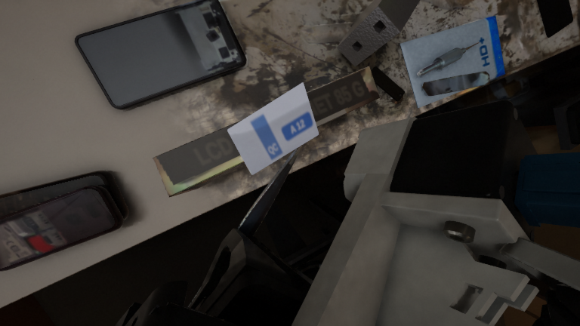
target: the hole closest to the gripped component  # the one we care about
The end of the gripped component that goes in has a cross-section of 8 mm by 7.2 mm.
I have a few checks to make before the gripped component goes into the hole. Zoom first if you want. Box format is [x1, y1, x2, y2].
[210, 0, 460, 250]
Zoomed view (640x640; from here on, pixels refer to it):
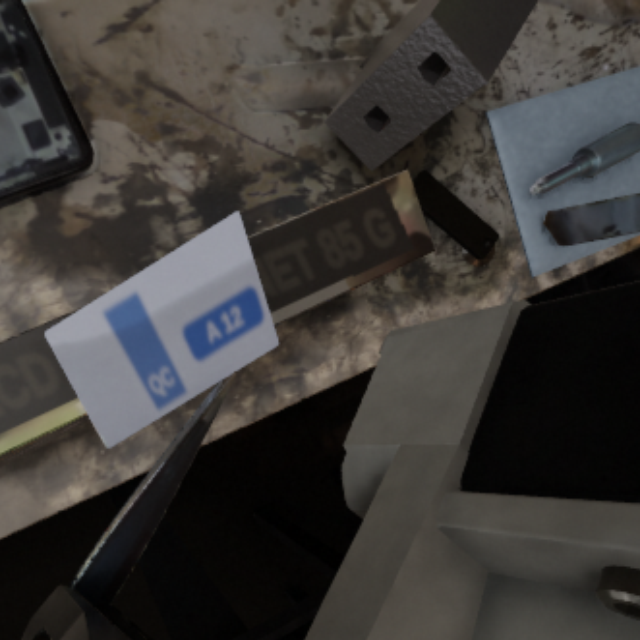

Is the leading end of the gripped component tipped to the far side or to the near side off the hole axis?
Near side

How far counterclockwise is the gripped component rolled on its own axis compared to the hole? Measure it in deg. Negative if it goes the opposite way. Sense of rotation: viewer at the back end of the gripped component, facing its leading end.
-2

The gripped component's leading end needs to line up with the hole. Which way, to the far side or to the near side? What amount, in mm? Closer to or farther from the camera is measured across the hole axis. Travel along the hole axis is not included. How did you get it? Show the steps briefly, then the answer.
Leading end at [231, 372], hole at [433, 69]
Gap along the axis ≈ 140.5 mm
Pushed straight in, it lands at [423, 82]
Its miss has a component of 16.5 px to the far side
Scale that way ≈ 2.68 px/mm
Offset = 16.5 / 2.68 = 6.2 mm
Answer: Near side, 6.2 mm

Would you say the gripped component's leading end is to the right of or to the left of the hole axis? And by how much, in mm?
Left, 0.3 mm

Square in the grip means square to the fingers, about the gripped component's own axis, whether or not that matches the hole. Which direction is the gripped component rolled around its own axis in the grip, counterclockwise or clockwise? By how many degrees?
Counterclockwise, 6 deg

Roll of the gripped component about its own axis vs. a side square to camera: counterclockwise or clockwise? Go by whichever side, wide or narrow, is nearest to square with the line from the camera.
Clockwise

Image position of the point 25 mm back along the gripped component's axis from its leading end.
[187, 441]

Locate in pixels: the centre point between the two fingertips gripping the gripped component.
[77, 614]

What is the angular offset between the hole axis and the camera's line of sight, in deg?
36 deg

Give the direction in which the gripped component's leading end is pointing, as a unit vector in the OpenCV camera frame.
[0.52, -0.82, 0.24]

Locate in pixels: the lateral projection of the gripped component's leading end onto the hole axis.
[236, 365]
